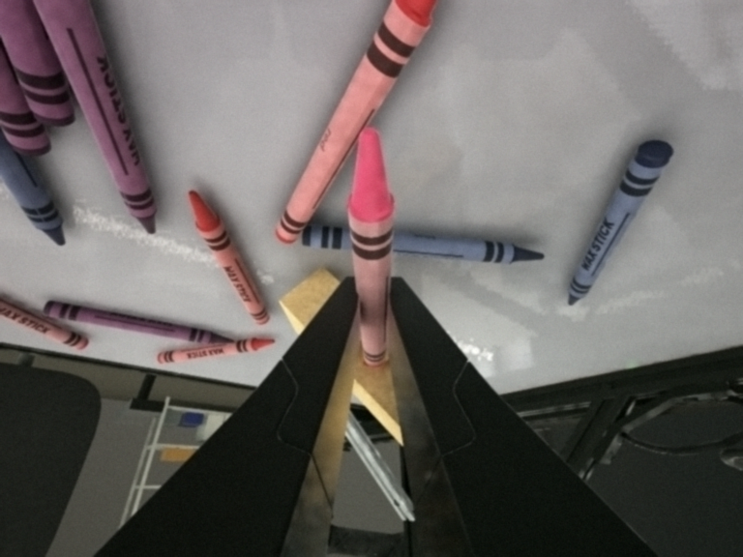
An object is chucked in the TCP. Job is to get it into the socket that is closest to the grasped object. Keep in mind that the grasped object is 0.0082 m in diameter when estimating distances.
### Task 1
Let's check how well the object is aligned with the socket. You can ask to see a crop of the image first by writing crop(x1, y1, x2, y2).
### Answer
crop(340, 300, 440, 400)
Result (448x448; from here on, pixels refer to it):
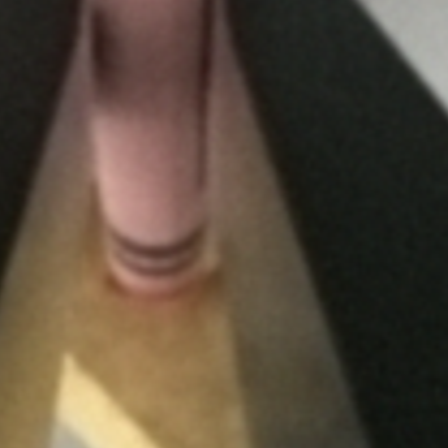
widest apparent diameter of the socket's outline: 149 px
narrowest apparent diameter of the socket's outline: 143 px
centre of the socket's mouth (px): (152, 225)
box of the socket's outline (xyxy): [78, 155, 227, 298]
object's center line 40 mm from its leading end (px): (152, 31)
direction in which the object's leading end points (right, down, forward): [0.02, 0.53, 0.85]
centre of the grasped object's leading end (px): (157, 255)
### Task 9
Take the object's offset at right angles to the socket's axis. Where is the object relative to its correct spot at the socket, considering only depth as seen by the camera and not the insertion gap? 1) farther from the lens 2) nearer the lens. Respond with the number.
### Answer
2
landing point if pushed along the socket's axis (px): (157, 260)
